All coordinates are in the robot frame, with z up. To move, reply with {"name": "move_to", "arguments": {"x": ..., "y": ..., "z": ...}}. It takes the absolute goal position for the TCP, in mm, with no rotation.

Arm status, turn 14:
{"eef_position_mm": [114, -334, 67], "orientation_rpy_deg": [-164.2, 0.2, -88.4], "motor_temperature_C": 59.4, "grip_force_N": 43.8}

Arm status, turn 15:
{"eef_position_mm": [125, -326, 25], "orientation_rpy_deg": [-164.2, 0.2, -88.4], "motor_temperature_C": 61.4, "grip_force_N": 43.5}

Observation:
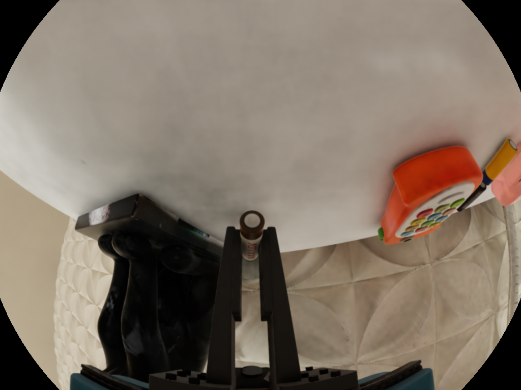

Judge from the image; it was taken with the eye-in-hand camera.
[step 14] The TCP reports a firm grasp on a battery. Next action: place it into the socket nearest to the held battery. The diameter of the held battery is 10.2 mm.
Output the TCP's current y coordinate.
-326
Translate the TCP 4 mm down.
{"name": "move_to", "arguments": {"x": 125, "y": -326, "z": 21}}
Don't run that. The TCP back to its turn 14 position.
{"name": "move_to", "arguments": {"x": 114, "y": -334, "z": 67}}
